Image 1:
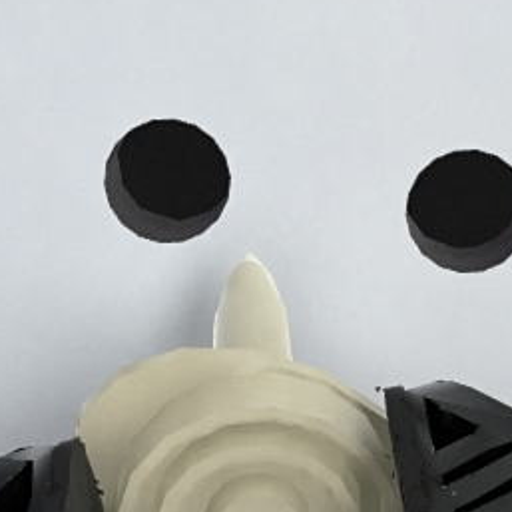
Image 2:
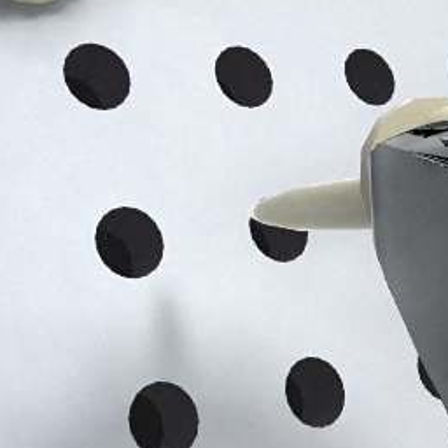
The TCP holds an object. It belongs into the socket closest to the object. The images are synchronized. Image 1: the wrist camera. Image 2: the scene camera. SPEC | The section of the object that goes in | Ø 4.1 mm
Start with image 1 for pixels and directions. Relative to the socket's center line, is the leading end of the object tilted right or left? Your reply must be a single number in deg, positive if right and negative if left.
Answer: -3

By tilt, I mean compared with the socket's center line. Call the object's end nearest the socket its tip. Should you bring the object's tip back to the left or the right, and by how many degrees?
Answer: The right, 3°

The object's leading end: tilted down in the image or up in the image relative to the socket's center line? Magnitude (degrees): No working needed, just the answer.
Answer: 15 degrees up

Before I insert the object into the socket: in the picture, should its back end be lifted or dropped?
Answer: Lifted

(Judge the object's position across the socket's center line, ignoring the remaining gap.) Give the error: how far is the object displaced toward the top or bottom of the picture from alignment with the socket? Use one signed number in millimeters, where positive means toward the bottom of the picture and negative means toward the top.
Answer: +3 mm

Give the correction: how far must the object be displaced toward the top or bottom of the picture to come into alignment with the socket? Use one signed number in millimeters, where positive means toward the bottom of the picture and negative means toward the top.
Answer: -3 mm
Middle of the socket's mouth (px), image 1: (167, 181)
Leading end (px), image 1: (248, 251)
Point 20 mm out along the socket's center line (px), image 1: (146, 223)
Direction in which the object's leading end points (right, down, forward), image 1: [-0.09, -0.40, 0.91]
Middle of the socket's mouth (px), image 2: (129, 242)
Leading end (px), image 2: (242, 213)
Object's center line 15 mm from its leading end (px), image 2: (324, 207)
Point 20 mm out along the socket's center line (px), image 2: (196, 196)
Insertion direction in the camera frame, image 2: [-0.42, 0.25, 0.87]
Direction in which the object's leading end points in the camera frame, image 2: [-0.53, 0.00, 0.85]
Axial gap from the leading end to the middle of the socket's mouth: 17 mm
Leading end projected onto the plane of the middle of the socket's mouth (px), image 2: (180, 250)
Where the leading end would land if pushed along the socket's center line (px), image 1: (258, 212)
